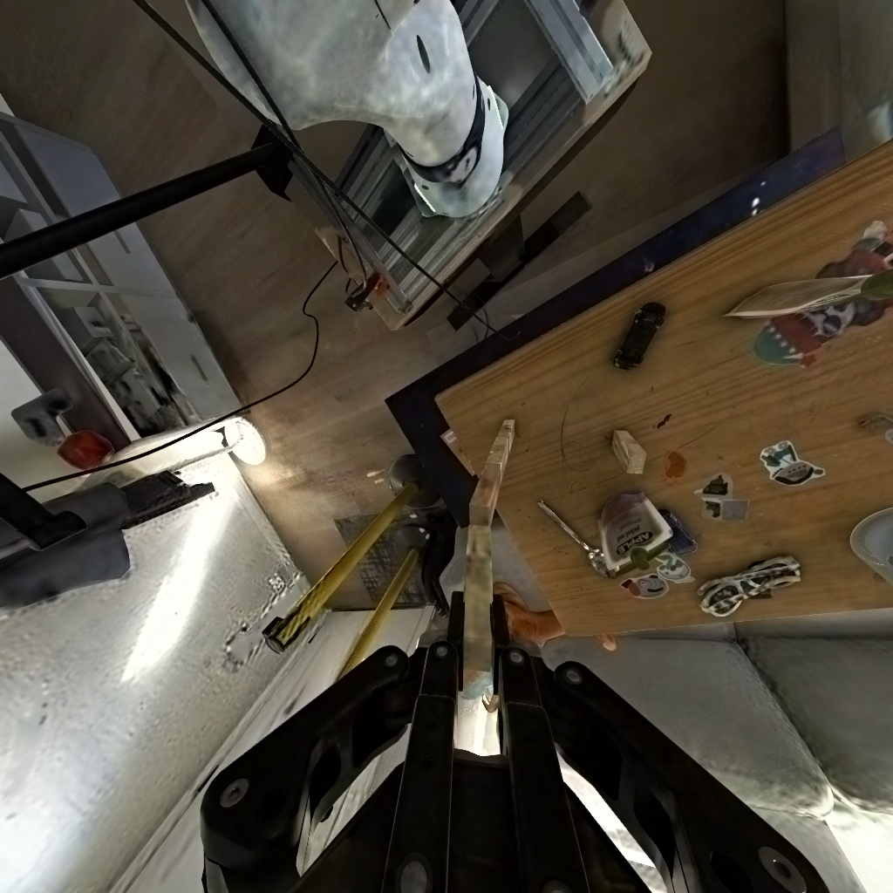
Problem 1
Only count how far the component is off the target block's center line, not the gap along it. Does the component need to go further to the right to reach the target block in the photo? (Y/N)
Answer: N
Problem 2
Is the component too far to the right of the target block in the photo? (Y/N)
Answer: Y
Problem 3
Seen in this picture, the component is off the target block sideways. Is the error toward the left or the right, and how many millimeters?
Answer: Toward the right, 3.8 mm
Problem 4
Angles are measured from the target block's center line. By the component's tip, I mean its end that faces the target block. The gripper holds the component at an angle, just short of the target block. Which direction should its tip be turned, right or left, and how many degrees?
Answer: Right, 11 degrees
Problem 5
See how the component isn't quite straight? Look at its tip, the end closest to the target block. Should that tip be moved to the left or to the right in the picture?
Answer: Right
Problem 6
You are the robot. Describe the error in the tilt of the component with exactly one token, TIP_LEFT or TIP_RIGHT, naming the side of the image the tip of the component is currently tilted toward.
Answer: TIP_LEFT
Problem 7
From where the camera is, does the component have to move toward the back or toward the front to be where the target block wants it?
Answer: front
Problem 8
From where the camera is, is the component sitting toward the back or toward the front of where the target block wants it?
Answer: back
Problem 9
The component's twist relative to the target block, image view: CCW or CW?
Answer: CW
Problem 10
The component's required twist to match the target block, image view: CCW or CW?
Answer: CCW
